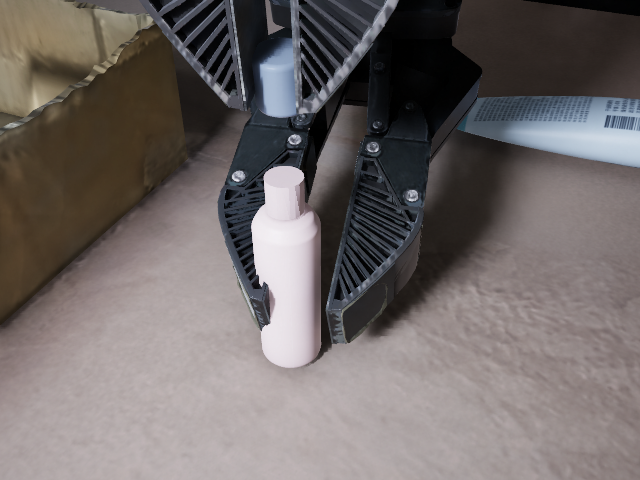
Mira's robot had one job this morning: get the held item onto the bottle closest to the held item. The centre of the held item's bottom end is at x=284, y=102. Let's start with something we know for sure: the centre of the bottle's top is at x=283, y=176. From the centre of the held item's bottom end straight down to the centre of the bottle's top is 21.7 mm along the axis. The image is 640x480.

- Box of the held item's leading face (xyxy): [256, 86, 313, 119]
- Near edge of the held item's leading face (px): x=285, y=119
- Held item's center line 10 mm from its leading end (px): x=281, y=69
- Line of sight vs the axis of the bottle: 58°
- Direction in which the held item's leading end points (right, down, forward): [0.04, 0.69, 0.73]
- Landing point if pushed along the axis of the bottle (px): x=287, y=172
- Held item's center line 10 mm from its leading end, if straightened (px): x=283, y=66
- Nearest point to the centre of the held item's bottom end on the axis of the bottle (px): x=281, y=106

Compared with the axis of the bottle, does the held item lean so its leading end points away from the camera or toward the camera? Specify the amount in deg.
8° away

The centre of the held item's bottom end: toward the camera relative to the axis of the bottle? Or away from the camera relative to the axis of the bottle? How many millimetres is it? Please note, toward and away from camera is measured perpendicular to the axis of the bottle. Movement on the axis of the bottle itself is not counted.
2 mm away

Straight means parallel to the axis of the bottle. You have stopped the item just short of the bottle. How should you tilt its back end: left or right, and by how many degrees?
Right, 3°
